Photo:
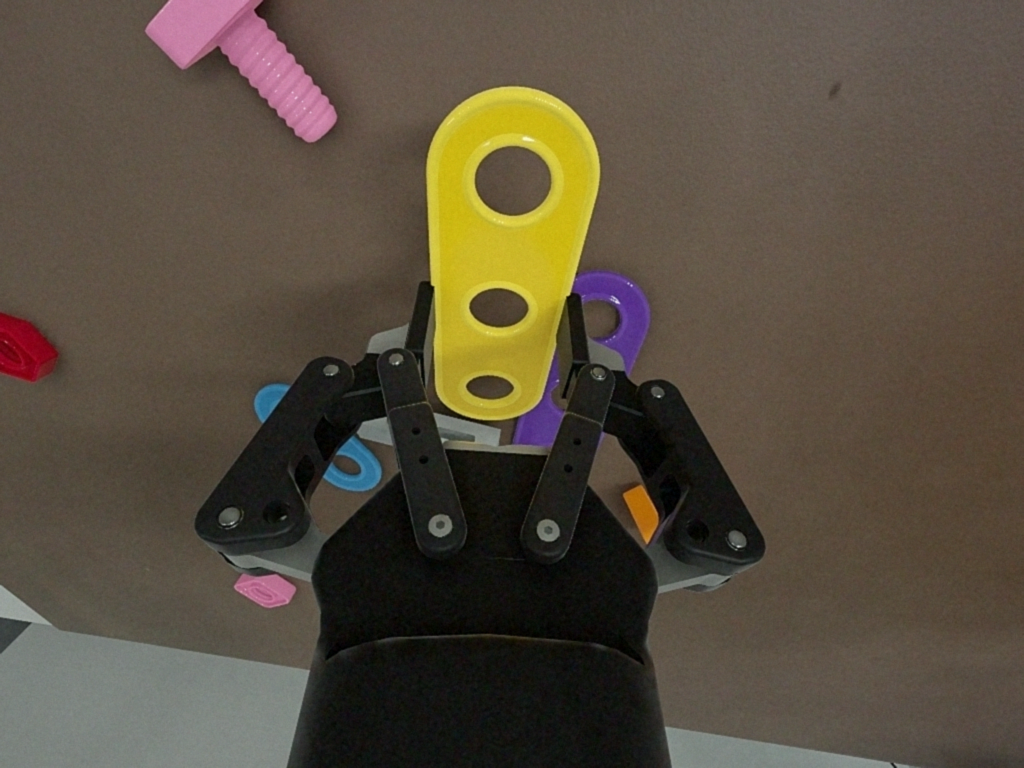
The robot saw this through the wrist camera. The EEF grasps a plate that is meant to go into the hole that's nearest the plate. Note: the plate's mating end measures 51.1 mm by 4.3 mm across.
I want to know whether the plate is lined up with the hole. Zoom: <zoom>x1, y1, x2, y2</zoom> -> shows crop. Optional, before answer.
<zoom>210, 10, 740, 540</zoom>
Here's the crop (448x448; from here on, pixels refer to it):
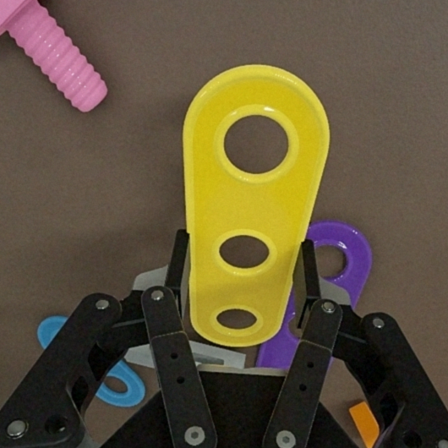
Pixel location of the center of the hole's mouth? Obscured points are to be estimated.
(186,354)
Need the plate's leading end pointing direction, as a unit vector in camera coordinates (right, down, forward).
[-0.10, 0.60, 0.79]
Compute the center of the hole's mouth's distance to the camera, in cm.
27.3 cm
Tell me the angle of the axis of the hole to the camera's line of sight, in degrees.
20°
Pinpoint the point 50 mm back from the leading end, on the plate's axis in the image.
(239,292)
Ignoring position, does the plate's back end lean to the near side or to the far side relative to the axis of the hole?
far side
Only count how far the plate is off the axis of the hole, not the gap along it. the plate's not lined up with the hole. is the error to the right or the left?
to the right
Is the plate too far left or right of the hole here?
right
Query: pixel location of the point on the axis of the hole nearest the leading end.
(182,339)
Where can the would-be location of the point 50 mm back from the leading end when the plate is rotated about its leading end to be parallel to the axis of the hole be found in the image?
(236,308)
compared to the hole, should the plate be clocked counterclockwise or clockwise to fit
clockwise
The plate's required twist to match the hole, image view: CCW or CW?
CW
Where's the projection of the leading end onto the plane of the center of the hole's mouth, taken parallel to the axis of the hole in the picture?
(232,359)
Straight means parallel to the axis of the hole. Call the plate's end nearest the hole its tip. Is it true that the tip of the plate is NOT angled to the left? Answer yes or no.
no
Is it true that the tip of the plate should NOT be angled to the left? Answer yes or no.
yes
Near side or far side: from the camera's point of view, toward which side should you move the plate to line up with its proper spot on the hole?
Far side
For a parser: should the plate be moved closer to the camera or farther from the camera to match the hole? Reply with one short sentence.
It should be moved farther from the camera.
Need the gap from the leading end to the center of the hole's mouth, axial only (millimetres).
28 mm
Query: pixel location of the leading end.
(233,344)
